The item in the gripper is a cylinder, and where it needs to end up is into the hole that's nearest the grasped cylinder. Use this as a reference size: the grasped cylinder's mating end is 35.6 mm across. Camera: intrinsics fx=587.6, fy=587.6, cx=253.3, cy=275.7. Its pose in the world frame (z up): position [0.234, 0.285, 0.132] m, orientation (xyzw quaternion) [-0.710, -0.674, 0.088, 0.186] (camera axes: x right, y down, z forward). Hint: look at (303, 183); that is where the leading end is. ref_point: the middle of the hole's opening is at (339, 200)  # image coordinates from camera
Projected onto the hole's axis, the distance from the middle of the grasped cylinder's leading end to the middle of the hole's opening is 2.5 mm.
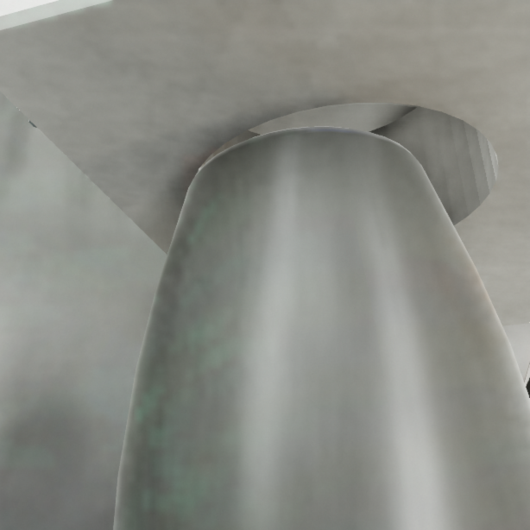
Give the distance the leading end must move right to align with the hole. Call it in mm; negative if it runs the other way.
4.0
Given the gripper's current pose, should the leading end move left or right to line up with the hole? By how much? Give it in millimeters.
Right, 4.0 mm
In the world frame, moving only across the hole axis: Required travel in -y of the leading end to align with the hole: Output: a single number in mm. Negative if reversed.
-6.3
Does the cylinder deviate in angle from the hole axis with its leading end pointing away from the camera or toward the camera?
Toward
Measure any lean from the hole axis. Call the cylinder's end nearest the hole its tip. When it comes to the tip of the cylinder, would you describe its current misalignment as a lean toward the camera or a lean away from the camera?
Toward
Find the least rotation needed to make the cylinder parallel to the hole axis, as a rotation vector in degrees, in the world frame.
[0, -3, -1]
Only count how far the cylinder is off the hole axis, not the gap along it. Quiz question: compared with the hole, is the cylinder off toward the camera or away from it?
Toward it
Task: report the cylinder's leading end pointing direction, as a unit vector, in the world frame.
[-1.00, 0.03, 0.05]
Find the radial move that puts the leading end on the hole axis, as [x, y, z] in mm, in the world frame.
[0.3, 6.3, -7.6]
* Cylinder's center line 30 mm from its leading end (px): (326, 470)
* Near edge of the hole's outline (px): (335, 104)
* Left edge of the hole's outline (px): (193, 215)
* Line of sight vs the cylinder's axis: 62°
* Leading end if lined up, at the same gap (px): (341, 217)
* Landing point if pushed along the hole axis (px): (301, 164)
